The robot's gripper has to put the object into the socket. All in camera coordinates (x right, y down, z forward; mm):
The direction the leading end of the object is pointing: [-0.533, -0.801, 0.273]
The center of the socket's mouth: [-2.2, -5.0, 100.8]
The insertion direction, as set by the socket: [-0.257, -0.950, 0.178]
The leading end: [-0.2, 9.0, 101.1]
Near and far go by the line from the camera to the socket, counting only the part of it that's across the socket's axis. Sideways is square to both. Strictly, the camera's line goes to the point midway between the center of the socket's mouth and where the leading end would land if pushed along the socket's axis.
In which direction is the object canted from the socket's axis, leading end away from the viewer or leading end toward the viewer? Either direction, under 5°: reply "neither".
Away

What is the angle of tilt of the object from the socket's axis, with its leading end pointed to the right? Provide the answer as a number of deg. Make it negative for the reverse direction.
-18

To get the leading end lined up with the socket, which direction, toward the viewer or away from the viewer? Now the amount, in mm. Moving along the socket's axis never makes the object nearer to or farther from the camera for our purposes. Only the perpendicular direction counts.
Toward, 2.9 mm

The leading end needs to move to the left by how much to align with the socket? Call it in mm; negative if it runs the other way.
-1.7
